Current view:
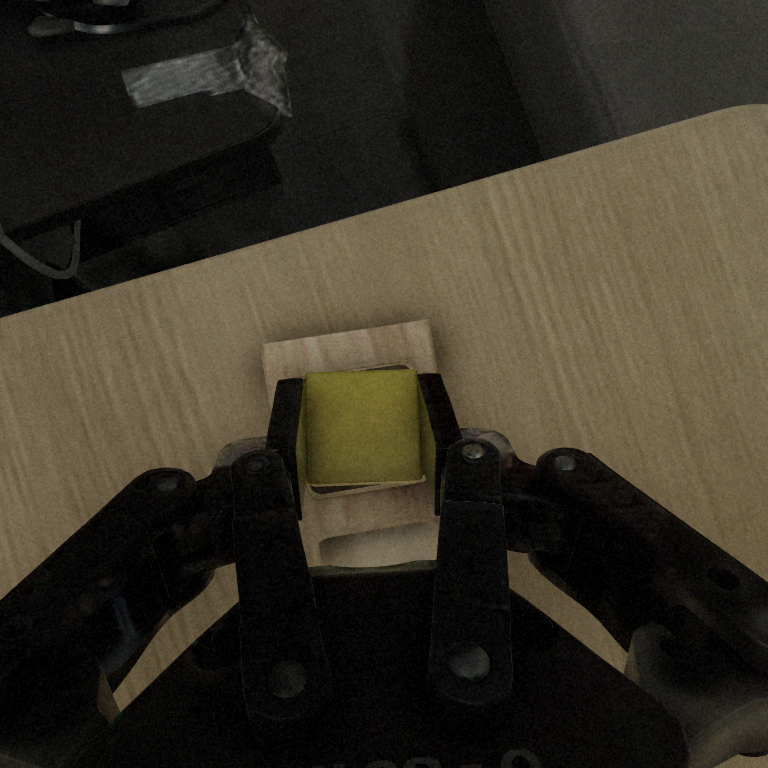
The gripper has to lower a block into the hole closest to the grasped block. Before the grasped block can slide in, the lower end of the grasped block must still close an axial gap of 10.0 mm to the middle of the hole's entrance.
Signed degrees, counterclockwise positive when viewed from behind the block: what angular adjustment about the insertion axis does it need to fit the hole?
+7
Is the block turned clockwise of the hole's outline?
Yes.
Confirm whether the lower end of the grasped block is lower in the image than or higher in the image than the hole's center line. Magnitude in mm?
Lower, 0.4 mm
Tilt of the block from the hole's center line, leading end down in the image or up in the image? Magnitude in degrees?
Down, 9°
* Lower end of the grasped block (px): [363, 432]
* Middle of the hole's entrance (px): [360, 430]
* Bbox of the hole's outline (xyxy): [288, 359, 433, 501]
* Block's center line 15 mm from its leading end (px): [363, 426]
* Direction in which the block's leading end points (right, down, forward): [-0.03, 0.20, 0.98]
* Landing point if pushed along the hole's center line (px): [362, 431]
